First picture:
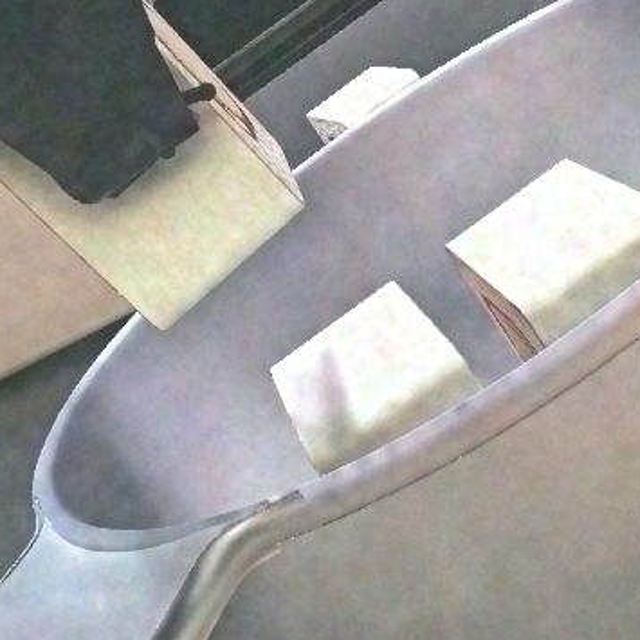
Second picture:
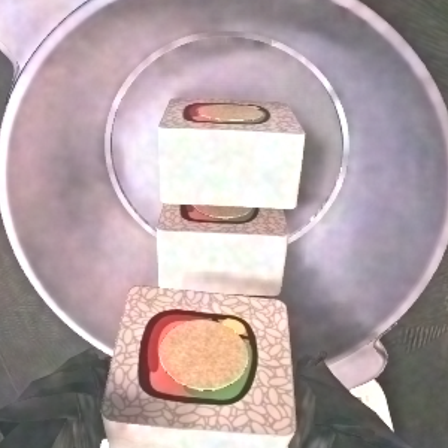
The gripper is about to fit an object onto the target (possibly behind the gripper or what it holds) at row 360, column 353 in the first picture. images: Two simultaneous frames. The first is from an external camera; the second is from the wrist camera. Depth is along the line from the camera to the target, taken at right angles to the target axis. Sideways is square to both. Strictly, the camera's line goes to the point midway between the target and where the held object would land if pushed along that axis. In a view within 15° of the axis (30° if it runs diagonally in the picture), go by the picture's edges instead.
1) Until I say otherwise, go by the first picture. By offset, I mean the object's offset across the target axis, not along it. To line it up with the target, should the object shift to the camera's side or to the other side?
the camera's side
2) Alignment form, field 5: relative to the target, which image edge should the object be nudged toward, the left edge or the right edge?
Left edge
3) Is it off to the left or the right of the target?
right
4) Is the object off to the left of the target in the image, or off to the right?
It's off to the right.
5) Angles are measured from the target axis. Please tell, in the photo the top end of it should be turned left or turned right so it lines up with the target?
right
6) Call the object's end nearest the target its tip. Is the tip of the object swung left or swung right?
It's swung right.
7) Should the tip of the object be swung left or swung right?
It should be swung left.
